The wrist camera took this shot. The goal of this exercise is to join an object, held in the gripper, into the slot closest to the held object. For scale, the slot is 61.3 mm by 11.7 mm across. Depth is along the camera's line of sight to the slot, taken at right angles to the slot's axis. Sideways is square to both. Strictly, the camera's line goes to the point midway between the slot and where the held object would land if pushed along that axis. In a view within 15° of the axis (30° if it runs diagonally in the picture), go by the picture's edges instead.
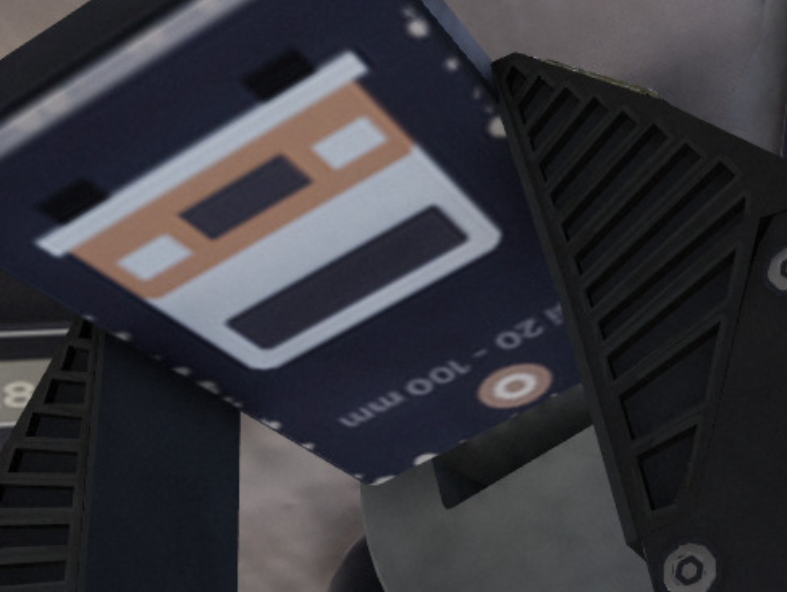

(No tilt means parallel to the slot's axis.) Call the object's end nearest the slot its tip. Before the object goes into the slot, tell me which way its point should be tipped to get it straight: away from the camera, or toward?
Toward
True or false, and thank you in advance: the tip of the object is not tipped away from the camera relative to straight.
False
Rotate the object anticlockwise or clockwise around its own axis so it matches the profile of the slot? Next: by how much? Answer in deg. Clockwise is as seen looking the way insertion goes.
1.4° anticlockwise
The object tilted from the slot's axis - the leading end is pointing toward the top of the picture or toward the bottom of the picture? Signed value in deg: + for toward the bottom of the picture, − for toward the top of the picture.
4.6
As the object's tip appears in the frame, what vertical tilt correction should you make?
Tip tilted up
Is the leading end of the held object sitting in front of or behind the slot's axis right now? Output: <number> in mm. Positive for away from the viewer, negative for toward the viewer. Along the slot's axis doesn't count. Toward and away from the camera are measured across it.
-1.4
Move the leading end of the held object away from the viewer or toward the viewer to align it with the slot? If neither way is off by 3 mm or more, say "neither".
neither
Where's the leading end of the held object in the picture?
(518, 390)
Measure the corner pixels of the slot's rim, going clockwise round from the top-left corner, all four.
(431, 457), (711, 285), (737, 339), (444, 512)
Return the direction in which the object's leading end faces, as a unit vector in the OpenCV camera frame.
[0.46, 0.50, 0.73]
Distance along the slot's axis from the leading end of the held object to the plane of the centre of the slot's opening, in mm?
16.2 mm
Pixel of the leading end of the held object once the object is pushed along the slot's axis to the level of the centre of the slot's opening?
(569, 422)
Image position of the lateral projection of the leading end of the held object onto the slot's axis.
(524, 368)
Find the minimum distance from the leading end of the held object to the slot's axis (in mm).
3.9
